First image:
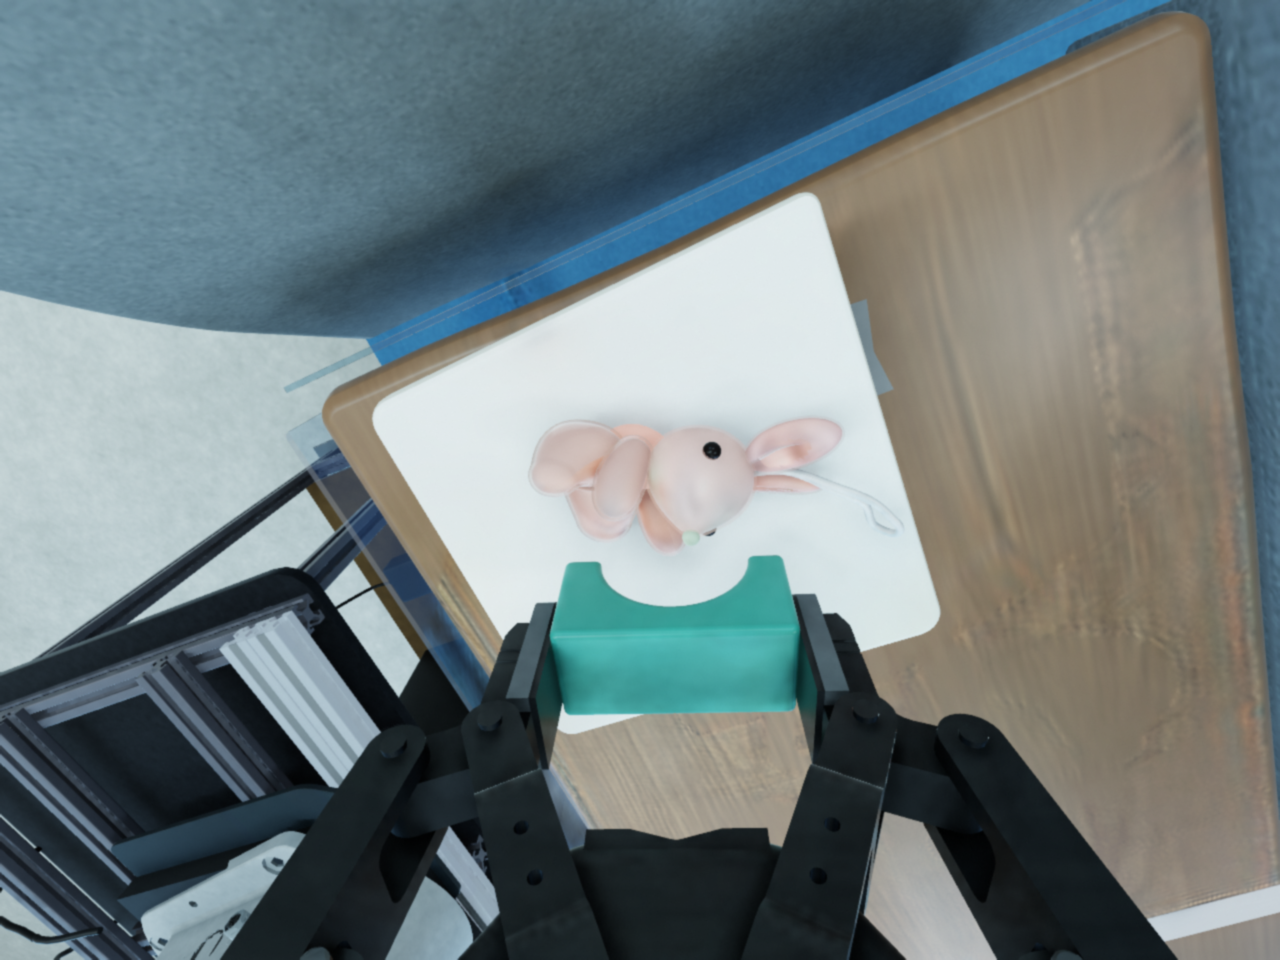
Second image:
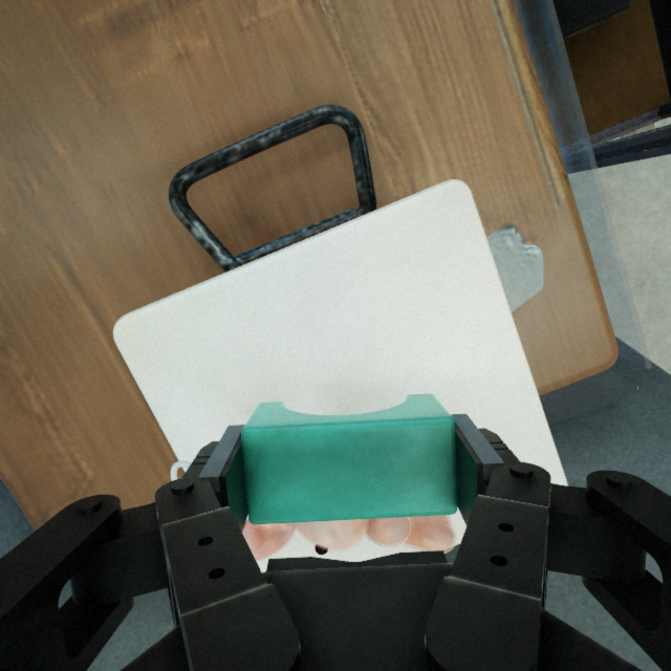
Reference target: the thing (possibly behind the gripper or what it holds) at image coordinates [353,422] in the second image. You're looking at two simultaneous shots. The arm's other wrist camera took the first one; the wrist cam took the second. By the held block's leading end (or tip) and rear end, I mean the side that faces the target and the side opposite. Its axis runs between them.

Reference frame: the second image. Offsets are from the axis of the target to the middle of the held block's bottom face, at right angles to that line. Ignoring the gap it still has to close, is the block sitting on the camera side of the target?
Yes
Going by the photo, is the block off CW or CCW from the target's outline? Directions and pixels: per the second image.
It's off 19° CW.
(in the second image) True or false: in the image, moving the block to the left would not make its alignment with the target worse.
False
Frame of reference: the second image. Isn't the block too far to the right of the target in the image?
No
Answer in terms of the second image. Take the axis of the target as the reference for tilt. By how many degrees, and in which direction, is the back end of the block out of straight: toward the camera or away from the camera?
7°, toward the camera
